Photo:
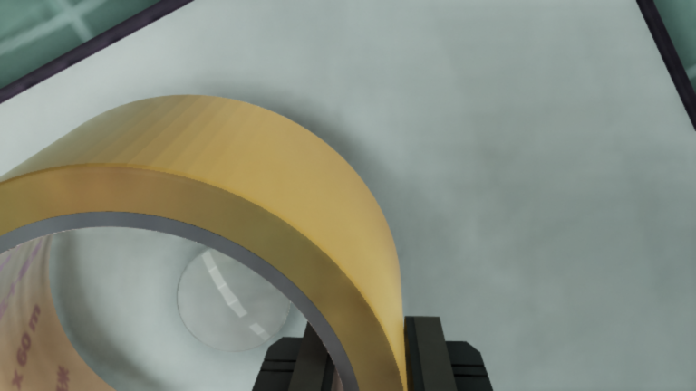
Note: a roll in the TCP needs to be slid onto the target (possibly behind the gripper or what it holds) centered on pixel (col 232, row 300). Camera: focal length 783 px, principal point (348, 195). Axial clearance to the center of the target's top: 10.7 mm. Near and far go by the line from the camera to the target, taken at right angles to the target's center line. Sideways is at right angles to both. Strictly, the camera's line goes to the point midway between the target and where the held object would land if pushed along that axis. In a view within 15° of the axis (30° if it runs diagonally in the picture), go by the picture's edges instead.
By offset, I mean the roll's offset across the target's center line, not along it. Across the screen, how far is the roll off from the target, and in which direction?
8 mm to the left
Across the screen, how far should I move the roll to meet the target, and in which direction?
8 mm to the right
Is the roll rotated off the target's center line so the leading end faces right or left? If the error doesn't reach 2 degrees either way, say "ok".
ok
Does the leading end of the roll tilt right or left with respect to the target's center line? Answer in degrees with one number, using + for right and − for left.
2
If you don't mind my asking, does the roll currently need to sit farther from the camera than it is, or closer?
farther
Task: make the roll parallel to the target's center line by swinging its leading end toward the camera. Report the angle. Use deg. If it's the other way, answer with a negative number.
-12
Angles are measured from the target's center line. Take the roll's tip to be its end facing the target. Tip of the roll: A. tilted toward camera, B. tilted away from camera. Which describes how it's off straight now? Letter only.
A
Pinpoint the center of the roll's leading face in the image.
(203, 288)
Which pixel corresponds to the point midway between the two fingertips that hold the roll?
(373, 376)
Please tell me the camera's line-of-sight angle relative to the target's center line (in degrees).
16
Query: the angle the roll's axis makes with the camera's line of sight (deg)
28
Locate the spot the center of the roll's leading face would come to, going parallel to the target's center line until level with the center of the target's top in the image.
(208, 277)
